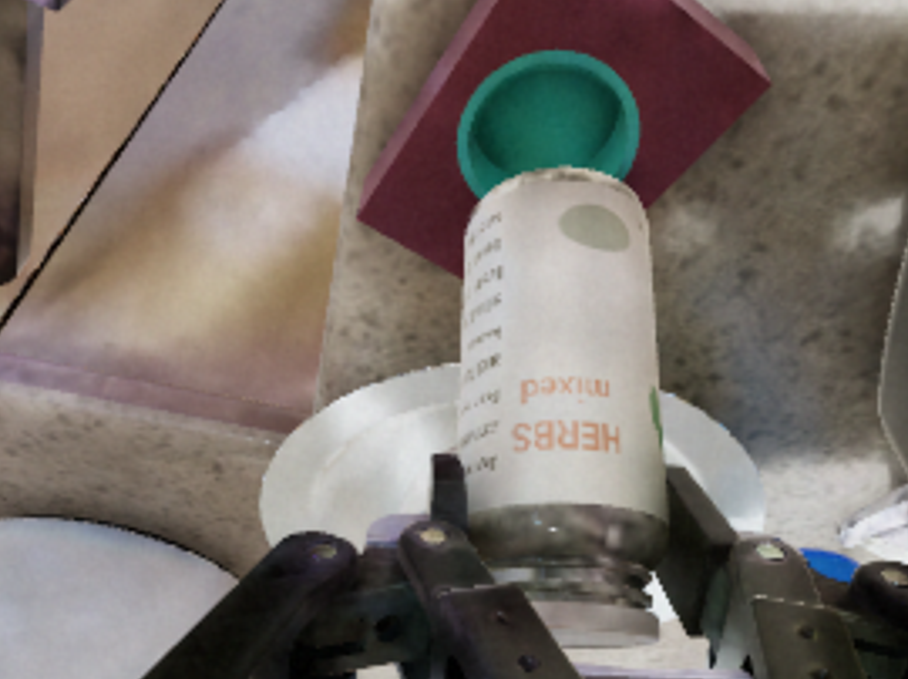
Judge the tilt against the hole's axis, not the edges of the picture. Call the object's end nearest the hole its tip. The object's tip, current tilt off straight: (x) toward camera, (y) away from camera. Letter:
x
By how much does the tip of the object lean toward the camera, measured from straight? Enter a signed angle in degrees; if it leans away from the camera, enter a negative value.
20°
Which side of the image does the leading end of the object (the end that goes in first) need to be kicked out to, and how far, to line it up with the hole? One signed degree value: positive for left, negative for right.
3°
